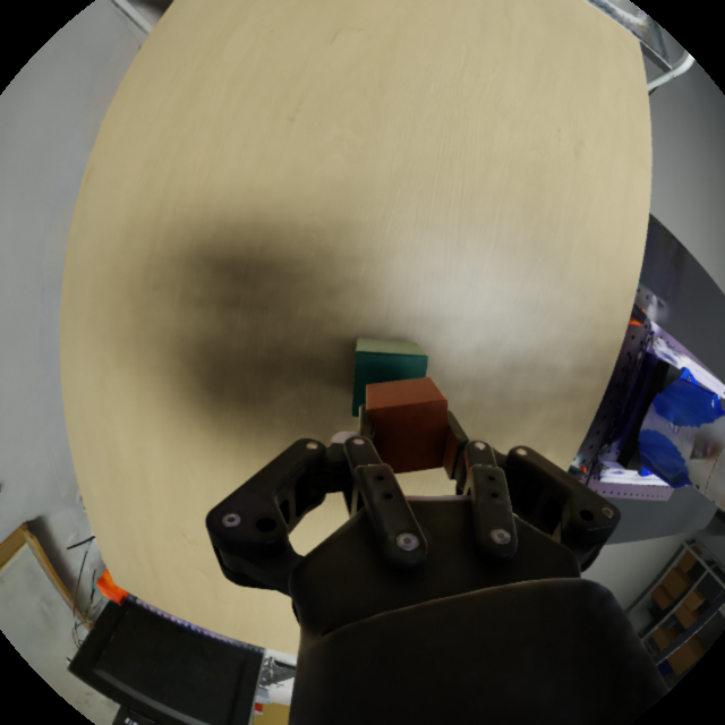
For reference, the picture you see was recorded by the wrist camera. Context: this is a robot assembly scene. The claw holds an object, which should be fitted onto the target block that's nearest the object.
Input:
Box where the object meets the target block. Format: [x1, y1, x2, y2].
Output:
[290, 320, 430, 460]
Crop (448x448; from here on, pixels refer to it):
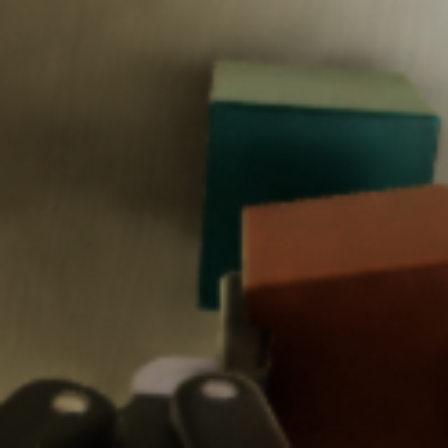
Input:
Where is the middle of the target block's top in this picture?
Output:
(316,217)
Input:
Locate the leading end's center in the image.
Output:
(354,290)
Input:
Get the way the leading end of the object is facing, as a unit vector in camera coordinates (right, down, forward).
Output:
[0.00, -0.24, 0.97]
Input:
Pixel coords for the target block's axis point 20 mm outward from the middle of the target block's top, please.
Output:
(324,249)
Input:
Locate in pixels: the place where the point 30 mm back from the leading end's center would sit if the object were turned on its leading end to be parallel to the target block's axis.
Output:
(374,362)
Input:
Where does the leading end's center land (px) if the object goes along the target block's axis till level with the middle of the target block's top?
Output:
(337,231)
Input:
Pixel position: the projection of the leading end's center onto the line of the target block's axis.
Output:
(329,273)
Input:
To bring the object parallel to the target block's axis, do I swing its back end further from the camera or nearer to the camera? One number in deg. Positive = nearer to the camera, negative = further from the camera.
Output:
-1
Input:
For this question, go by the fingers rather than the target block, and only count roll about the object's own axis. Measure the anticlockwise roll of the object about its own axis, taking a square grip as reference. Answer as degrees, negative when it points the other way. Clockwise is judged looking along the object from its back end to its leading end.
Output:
11
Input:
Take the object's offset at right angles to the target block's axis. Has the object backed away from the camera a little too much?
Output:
Yes
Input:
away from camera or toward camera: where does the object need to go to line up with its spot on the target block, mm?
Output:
toward camera, 4.6 mm
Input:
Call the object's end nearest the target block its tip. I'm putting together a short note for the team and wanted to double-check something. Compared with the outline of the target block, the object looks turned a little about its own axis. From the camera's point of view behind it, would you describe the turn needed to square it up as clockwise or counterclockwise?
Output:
Clockwise
